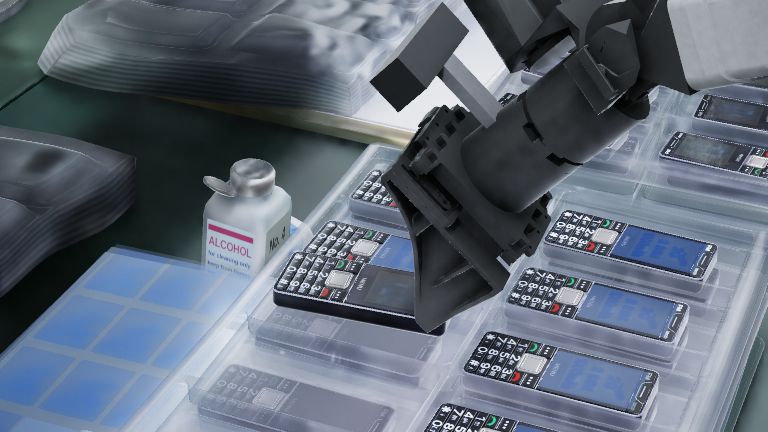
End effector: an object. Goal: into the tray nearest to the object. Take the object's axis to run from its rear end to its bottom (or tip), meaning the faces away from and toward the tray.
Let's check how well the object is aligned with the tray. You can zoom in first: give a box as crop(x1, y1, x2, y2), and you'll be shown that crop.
crop(80, 42, 470, 432)
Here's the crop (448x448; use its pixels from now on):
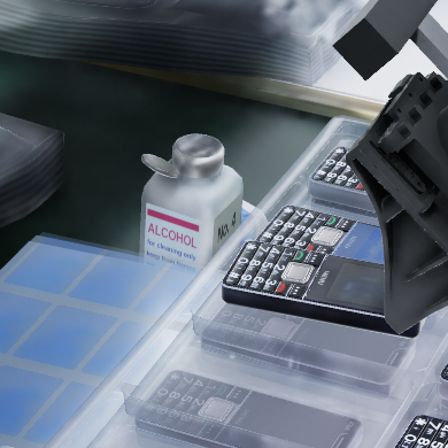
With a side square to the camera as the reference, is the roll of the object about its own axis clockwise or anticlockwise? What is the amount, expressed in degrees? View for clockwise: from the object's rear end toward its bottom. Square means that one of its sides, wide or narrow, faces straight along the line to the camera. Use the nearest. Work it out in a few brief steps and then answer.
Across its bottom, its midline runs from [234, 281] to [426, 318]
Square to the camera, that would run from [229, 296] to [429, 303]
So it's rolled about 15° clockwise
So: Clockwise, 15°
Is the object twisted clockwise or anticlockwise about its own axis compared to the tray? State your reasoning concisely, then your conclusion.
Across its bottom, its midline runs from [234, 281] to [426, 318]
Matched to the tray, that would run from [238, 276] to [423, 323]
So it's rolled about 6° anticlockwise
So: Anticlockwise
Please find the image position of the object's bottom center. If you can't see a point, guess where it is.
[329, 299]
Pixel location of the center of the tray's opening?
[328, 305]
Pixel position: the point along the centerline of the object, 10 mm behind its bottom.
[329, 285]
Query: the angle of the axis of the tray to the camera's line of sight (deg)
56°
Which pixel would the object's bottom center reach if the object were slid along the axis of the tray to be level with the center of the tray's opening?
[329, 304]
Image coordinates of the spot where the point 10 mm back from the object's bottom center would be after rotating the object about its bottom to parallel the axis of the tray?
[329, 285]
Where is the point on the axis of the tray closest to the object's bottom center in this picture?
[328, 300]
